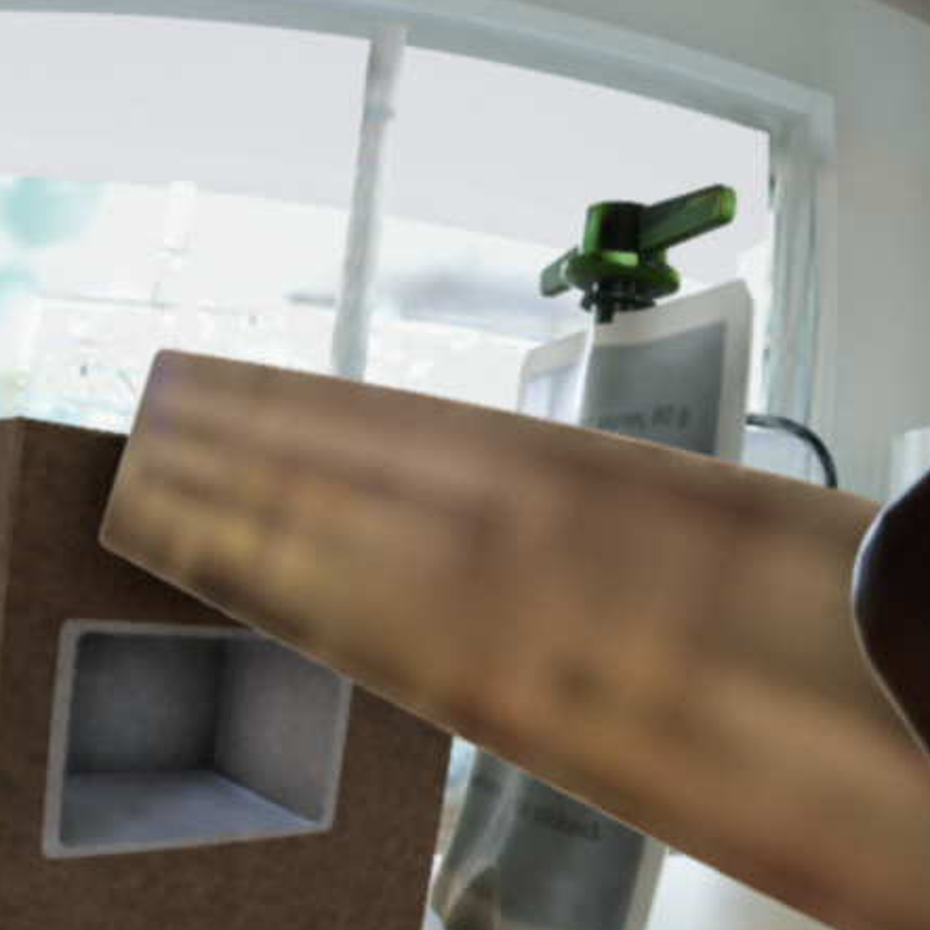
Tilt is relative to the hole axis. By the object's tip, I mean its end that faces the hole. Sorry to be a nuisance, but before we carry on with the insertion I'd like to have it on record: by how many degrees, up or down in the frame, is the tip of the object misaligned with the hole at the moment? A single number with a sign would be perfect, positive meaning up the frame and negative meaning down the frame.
+9°

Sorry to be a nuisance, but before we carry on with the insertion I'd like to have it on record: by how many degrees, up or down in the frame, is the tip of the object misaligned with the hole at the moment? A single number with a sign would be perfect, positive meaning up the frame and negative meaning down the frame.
+9°

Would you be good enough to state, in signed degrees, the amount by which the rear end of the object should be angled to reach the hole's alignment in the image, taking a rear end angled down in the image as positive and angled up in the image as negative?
-9°

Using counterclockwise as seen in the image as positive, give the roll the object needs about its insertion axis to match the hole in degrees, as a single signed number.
5

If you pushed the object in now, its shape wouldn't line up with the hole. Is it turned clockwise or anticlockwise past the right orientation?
It's turned clockwise past it.

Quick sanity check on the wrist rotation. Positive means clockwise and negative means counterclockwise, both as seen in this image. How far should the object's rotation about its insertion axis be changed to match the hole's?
-5°

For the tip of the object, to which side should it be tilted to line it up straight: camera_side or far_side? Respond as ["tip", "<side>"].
["tip", "far_side"]

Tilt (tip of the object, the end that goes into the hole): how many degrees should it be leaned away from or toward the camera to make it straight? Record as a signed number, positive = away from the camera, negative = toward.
4°

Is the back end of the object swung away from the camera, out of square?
Yes

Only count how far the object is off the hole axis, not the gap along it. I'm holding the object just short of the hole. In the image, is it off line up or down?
up

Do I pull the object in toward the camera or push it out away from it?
Push it out away from the camera, 4.6 mm.

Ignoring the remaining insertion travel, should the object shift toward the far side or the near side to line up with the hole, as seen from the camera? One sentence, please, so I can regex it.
It should shift toward the far side.

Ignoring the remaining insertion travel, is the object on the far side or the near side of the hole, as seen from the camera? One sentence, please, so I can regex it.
It is on the near side.
